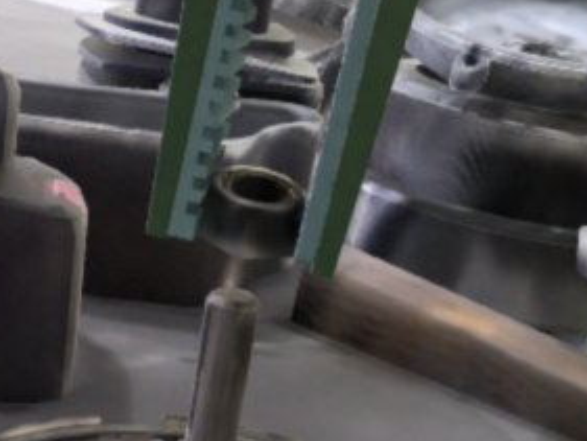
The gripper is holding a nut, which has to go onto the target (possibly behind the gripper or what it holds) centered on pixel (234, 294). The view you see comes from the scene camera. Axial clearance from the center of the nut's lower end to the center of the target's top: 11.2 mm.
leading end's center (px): x=247, y=232
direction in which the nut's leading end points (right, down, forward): [-0.20, 0.87, 0.46]
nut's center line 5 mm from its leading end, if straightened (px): x=252, y=203
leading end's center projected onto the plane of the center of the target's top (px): x=237, y=294
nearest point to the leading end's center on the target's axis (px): x=244, y=232
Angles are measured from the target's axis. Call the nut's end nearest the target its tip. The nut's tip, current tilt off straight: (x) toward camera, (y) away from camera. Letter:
y
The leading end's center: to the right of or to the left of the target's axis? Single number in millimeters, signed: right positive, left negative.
1
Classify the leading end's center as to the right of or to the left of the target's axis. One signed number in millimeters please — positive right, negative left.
1
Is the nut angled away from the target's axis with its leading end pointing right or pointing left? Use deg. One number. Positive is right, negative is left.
-3
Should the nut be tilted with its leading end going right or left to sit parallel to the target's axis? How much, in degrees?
right, 3°
